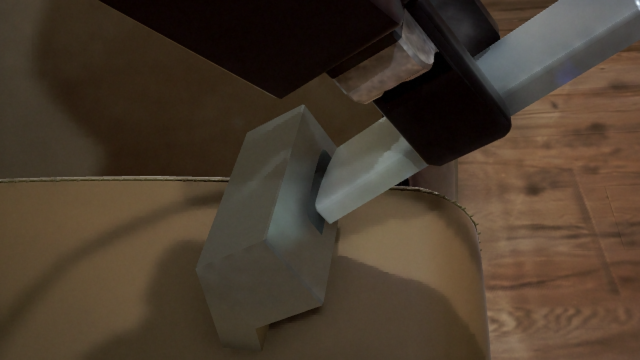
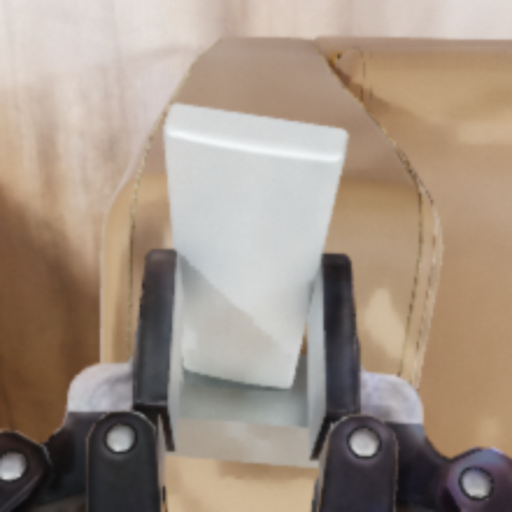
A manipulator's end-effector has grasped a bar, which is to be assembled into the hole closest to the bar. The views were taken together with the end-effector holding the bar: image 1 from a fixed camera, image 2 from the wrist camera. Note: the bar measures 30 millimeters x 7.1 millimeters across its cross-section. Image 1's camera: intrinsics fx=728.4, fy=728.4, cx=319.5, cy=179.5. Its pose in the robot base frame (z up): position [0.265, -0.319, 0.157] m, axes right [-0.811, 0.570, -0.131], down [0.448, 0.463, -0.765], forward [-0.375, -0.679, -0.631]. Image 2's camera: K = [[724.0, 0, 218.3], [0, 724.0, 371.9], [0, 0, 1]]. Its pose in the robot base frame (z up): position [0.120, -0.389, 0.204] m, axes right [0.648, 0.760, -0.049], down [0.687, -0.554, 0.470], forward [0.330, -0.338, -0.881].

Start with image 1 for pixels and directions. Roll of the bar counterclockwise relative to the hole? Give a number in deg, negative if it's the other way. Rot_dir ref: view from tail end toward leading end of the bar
-6
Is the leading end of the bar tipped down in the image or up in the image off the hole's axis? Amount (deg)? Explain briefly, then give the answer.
Leading end at x=331, y=183
50 mm back along its center line: x=483, y=86
If it were straight, that would be at x=501, y=108
The difference has a component of 27.4 px up in the image
At about 4.18 px/mm, that's 27.4 / 4.18 = 6.6 mm
Its tail end leans asin(6.6 / 50) = 8° that way, so its leading end points down in the image
=> Down, 8°
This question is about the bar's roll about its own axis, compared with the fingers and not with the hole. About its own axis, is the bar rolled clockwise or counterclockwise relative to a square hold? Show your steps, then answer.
Across its leading end, its midline runs from x=322, y=174 to x=339, y=192
Square in the fingers, that would run from x=322, y=175 to x=339, y=190
So it's rolled about 9° clockwise
=> Clockwise
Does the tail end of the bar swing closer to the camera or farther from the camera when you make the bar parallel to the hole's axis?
Farther
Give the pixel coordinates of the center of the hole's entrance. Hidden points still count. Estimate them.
x=321, y=187
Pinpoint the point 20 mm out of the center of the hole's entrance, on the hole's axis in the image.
x=383, y=160
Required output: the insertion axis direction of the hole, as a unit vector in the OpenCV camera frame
[-0.82, 0.36, 0.44]
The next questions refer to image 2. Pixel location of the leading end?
x=238, y=371
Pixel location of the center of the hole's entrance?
x=235, y=377
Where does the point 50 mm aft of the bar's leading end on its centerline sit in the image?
x=245, y=268
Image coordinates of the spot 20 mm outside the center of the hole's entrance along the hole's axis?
x=237, y=332
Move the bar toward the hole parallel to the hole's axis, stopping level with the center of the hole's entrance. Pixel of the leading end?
x=237, y=378
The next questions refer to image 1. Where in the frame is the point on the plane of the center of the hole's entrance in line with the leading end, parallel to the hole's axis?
x=320, y=187
